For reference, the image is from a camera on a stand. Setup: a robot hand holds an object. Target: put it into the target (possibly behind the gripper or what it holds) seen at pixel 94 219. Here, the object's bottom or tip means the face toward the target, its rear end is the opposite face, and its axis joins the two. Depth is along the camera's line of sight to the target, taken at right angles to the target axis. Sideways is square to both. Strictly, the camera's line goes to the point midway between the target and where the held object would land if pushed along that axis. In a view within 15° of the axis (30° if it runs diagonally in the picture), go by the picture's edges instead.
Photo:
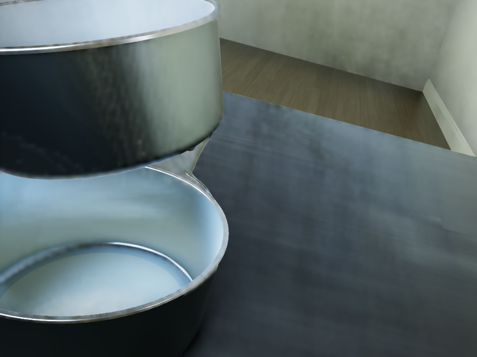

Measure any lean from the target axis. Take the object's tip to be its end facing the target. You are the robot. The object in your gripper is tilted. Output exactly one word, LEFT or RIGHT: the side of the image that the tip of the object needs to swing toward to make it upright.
LEFT
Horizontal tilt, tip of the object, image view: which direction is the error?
Right
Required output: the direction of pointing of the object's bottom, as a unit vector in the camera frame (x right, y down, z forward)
[0.02, 0.83, 0.55]
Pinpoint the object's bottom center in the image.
[112, 127]
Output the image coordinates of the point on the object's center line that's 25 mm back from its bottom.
[79, 17]
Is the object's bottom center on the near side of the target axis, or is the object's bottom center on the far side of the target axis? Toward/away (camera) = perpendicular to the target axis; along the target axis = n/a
near side
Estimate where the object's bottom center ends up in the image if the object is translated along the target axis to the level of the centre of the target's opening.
[112, 223]
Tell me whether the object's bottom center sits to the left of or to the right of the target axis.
right
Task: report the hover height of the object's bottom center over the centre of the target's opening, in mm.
28.5 mm
